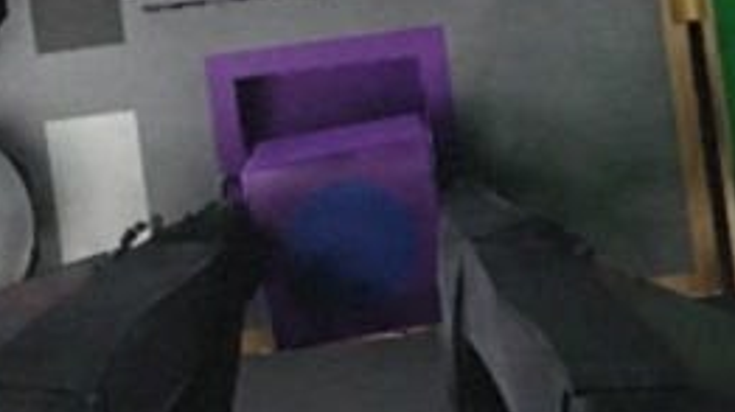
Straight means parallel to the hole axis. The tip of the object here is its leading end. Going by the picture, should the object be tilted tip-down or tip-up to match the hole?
tip-down
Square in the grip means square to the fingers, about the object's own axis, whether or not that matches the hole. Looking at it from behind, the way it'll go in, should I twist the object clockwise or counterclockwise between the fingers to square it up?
clockwise
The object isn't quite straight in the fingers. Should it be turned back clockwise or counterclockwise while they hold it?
It should be turned back clockwise, 11.2 degrees.
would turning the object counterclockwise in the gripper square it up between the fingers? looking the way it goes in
no
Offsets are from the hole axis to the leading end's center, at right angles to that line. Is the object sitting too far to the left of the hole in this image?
No
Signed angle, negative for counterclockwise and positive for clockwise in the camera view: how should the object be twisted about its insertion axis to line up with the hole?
4.3°
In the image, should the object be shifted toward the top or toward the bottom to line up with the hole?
Toward the top
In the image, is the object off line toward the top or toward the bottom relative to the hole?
Toward the bottom
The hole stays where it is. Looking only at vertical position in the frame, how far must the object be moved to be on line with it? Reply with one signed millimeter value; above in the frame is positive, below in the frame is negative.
+6.3 mm
